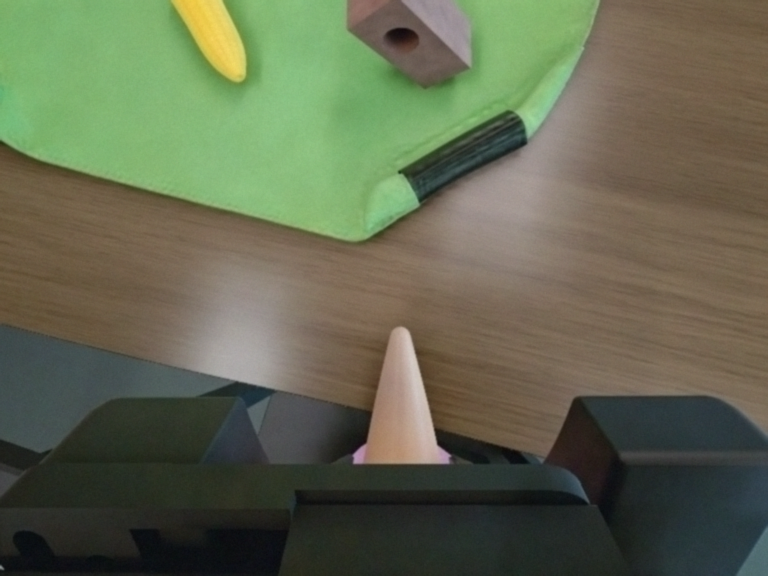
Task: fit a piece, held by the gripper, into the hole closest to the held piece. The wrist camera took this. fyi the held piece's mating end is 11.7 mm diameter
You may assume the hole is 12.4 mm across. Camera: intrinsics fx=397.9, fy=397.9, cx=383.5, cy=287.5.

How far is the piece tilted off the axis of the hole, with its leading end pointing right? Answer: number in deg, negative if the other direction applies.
-1
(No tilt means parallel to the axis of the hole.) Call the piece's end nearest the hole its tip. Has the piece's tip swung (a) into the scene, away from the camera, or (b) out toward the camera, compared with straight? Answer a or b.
b
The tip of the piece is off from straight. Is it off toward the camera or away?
toward
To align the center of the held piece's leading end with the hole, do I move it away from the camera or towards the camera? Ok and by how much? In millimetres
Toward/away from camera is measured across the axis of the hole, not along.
Away, 1 mm
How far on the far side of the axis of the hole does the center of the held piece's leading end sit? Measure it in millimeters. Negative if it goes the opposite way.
-1
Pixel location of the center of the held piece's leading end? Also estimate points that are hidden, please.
[400, 327]
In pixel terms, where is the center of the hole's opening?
[400, 41]
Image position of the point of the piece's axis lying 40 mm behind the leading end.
[400, 435]
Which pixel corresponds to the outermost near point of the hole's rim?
[400, 27]
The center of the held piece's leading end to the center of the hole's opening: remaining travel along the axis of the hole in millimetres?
95 mm
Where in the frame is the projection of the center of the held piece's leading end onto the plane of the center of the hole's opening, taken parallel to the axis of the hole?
[402, 40]
